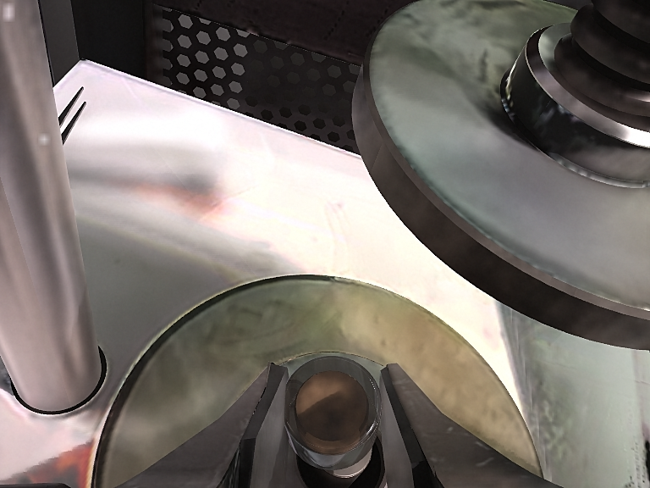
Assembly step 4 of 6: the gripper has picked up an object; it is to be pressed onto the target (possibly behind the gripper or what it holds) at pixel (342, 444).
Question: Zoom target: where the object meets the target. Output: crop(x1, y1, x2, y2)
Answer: crop(240, 288, 440, 488)
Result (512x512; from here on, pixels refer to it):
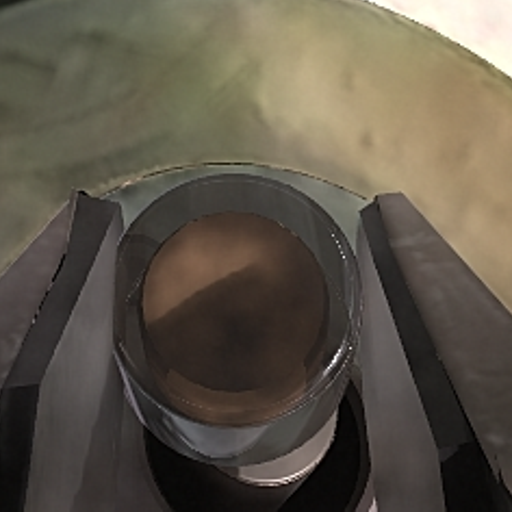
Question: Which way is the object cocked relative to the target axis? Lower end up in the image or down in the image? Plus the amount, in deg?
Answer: up, 5°
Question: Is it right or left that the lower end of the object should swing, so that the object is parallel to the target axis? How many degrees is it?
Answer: left, 14°
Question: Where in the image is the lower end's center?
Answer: [234, 342]
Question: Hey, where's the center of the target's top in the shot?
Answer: [261, 400]
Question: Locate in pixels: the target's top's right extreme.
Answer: [340, 406]
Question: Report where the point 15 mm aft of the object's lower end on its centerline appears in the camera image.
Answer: [233, 297]
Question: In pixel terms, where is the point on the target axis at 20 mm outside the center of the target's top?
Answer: [307, 335]
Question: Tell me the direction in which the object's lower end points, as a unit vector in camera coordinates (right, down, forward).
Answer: [0.02, 0.55, 0.84]
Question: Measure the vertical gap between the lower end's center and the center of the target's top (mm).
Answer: 17 mm
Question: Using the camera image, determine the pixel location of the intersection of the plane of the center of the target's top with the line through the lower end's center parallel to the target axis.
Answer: [201, 396]
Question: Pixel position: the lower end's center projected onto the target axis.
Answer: [299, 348]
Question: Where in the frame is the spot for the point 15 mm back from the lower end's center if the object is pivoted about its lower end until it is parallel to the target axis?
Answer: [270, 286]
